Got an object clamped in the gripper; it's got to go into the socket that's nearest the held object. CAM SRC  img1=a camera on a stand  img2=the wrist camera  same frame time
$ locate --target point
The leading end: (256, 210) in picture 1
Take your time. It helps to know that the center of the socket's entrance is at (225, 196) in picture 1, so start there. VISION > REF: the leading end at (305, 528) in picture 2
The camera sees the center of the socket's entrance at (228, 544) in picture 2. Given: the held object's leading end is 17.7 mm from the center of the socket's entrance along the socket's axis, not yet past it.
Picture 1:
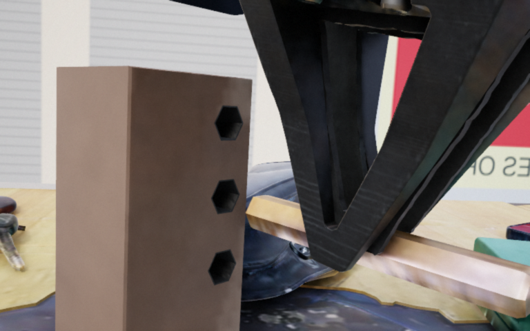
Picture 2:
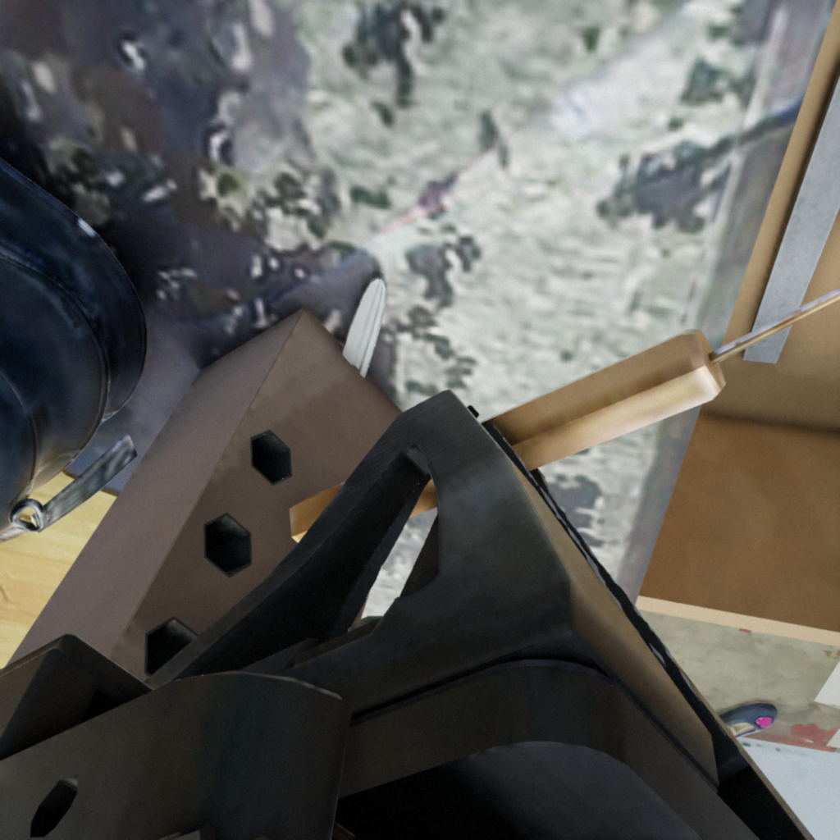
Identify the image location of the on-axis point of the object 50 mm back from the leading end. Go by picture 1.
(406, 255)
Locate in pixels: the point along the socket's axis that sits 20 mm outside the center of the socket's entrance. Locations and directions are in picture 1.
(270, 207)
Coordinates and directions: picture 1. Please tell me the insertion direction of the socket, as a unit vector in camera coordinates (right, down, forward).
[-0.74, -0.12, 0.67]
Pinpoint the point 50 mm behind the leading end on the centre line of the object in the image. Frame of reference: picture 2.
(534, 431)
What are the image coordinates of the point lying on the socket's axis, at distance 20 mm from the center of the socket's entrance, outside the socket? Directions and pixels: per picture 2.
(298, 515)
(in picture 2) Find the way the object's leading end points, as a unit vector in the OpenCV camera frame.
[-0.77, 0.37, 0.52]
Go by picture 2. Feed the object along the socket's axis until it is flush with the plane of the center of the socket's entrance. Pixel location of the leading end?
(243, 552)
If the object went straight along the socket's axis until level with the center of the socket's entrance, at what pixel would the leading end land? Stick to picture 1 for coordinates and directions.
(217, 200)
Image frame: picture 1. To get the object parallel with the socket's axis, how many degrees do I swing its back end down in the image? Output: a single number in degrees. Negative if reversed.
-2
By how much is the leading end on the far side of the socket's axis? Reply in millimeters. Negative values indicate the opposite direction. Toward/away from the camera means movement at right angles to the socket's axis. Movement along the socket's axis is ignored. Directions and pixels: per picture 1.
-3
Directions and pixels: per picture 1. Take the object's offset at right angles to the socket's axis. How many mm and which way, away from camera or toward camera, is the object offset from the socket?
3 mm toward the camera.
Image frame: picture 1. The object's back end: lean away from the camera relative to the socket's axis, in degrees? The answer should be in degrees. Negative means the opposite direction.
0
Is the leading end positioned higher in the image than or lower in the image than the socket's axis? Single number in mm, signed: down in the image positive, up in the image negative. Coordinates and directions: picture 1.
2
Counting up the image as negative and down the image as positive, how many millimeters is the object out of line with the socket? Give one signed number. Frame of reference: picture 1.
+2 mm
